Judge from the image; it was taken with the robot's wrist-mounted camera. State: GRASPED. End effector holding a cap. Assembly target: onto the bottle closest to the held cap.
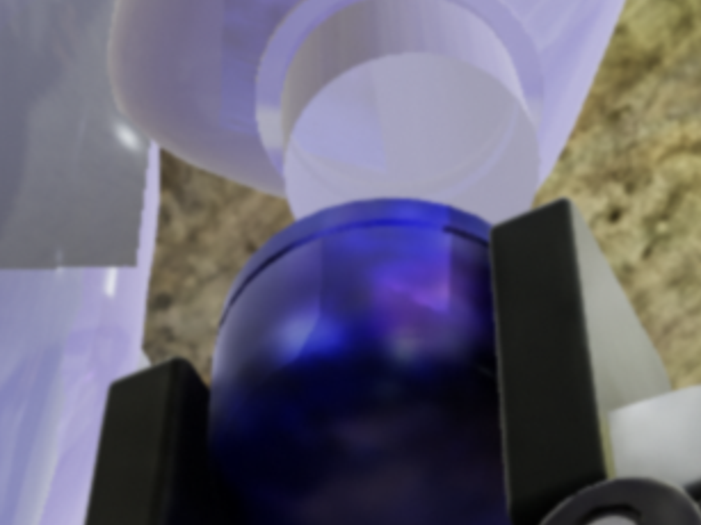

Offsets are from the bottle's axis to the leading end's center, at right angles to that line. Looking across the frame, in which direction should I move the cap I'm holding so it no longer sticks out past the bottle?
To the right.
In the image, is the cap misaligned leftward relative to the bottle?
Yes
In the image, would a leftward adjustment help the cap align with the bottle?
No
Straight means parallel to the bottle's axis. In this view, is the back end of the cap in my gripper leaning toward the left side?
Yes
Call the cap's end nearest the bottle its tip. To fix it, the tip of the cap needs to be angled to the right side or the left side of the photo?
It needs to be angled to the left side.
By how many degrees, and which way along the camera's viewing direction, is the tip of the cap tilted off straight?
4° toward the camera
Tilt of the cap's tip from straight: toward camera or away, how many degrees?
Toward, 4°
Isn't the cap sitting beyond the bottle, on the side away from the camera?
Yes
